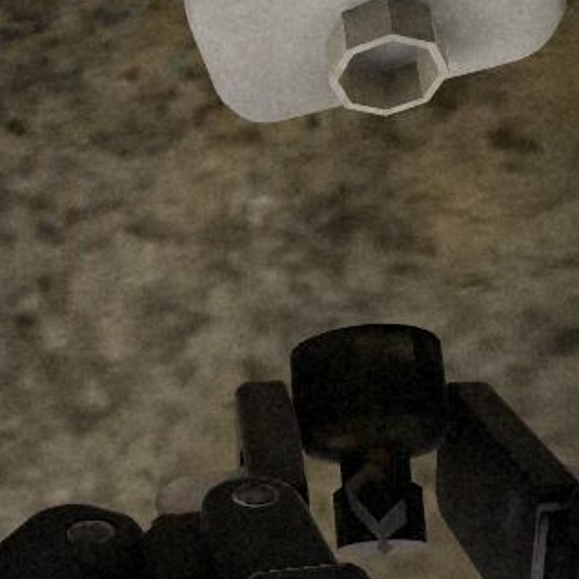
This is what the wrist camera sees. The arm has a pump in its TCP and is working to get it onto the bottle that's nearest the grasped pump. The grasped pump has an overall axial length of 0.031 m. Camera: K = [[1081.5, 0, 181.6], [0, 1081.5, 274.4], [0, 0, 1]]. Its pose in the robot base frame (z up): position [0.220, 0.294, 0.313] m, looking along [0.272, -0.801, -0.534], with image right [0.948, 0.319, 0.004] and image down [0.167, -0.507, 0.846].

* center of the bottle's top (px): x=388, y=76
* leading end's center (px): x=364, y=349
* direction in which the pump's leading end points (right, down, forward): [-0.02, -0.93, 0.36]
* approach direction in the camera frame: [0.00, -0.85, 0.53]
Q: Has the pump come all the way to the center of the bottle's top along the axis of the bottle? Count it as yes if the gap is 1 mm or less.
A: no
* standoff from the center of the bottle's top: 45 mm
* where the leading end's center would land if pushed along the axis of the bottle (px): x=340, y=124
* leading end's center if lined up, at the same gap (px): x=421, y=309
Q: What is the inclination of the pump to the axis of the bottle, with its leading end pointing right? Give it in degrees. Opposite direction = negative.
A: 1.3
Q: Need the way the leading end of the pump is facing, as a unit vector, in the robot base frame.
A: [-0.08, 0.18, -0.98]
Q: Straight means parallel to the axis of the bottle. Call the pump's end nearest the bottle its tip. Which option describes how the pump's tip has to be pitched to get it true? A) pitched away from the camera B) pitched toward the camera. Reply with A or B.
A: A
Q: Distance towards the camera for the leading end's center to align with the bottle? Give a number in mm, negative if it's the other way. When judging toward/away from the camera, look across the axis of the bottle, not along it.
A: 11
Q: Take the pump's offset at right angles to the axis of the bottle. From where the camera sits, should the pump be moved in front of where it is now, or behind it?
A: in front
